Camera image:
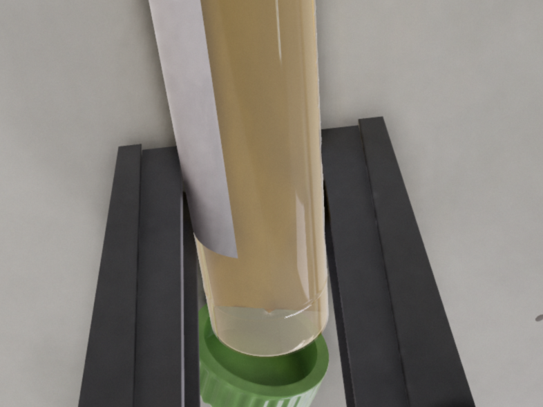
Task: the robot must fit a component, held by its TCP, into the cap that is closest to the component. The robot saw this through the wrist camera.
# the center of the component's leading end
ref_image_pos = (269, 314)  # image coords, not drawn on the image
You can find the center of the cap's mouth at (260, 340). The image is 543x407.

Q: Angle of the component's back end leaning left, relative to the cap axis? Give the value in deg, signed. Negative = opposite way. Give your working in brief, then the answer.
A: Leading end at (269, 314)
50 mm back along its center line: (246, 126)
If it were straight, that would be at (335, 126)
The difference has a component of 83.2 px left
At about 5.3 px/mm, that's 83.2 / 5.3 = 15.7 mm
Its back end leans asin(15.7 / 50) = 18° that way, so its leading end points right
Final answer: 18
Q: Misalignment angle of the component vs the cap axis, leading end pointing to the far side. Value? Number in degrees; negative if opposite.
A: 7
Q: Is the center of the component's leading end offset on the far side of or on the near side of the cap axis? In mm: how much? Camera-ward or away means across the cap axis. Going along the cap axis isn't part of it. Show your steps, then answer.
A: Leading end at (269, 314), cap at (260, 340)
Gap along the axis ≈ 9.3 mm
Pushed straight in, it lands at (259, 341)
Its miss has a component of 1.2 px to the near side
Scale that way ≈ 2.85 px/mm
Offset = 1.2 / 2.85 = 0.4 mm
Final answer: 0.4 mm to the near side
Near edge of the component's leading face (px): (255, 358)
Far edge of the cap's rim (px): (273, 305)
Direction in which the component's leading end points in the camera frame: [0.14, 0.76, 0.63]
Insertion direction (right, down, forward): [-0.20, 0.77, 0.61]
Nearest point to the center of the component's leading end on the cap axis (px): (270, 313)
